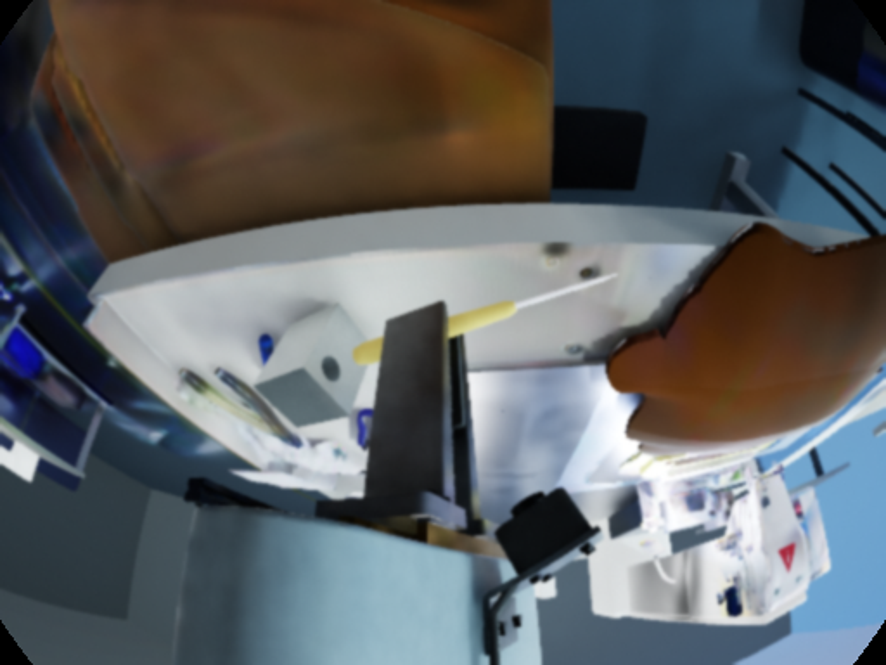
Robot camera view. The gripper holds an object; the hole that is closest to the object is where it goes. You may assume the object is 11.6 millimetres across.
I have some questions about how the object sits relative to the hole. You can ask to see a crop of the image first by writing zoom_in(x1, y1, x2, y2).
zoom_in(240, 270, 420, 450)
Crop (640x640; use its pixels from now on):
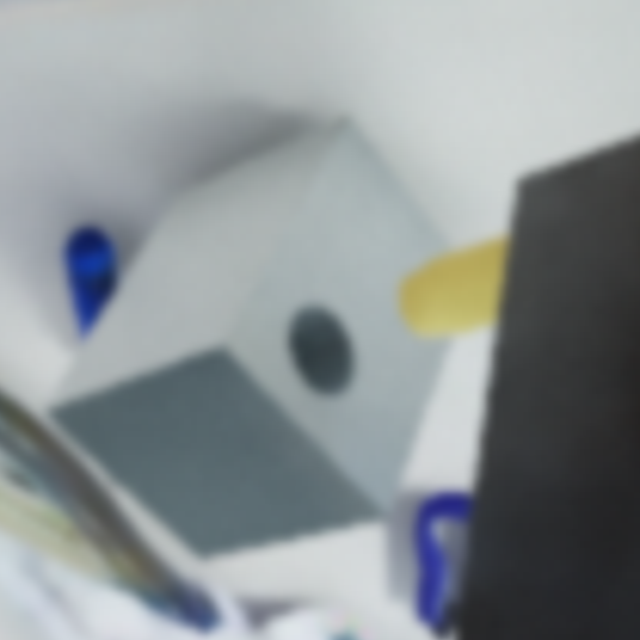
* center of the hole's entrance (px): (322, 350)
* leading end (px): (406, 309)
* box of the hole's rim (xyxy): [289, 304, 354, 396]
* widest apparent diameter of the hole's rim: 94 px
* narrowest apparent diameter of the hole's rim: 60 px
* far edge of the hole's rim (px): (350, 340)
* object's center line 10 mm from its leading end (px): (463, 290)
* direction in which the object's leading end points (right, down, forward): [-0.90, 0.28, 0.32]
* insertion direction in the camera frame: [-0.88, 0.29, 0.38]
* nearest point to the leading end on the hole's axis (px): (421, 317)
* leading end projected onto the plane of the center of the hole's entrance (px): (306, 343)
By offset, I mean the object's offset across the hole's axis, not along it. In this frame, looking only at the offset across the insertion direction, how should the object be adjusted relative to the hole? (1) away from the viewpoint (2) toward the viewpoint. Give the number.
1
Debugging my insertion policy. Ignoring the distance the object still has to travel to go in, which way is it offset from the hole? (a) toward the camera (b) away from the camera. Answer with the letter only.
a
